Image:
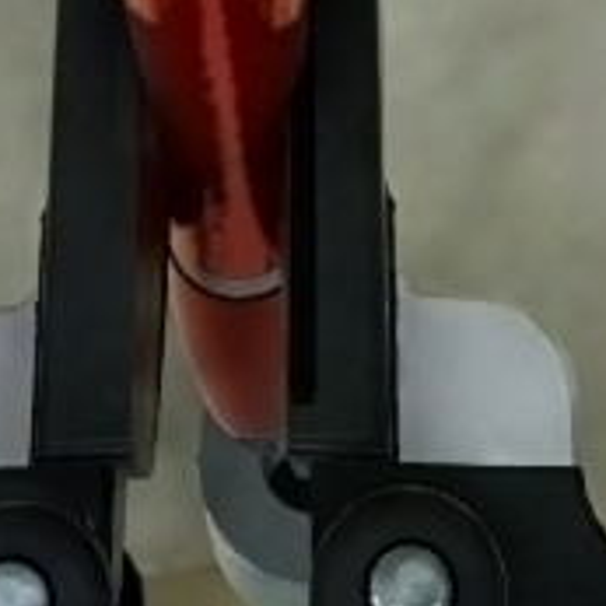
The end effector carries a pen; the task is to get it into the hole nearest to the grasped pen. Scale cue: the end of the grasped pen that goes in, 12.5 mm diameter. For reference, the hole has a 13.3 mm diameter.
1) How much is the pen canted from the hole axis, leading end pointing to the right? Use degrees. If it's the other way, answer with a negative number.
+1
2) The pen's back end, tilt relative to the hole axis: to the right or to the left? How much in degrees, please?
Left, 1 degree
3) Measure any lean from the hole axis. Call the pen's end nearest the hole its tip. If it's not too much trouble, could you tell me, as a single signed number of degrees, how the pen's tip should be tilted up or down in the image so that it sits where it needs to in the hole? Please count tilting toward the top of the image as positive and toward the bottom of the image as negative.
+6°
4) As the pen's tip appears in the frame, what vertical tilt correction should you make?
Tip tilted up
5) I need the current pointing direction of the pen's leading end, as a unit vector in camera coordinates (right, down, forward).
[0.01, 0.61, 0.79]
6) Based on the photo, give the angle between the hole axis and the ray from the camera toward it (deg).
11 degrees
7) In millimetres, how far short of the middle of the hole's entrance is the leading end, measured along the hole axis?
Hard to tell when looking along the axis: about 4 to 26 mm. A side view would help.
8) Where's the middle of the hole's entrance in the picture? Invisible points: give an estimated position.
(317, 453)
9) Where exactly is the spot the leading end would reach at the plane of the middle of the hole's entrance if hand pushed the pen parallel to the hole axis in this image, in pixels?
(263, 460)
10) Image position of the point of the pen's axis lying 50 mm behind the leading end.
(241, 240)
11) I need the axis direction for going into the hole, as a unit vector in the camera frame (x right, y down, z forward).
[-0.01, 0.51, 0.86]
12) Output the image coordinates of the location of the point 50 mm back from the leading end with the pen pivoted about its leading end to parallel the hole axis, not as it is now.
(250, 305)
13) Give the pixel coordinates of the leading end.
(261, 436)
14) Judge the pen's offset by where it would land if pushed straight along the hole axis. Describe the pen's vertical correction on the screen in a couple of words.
Move it up
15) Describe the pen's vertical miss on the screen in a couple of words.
Too far down
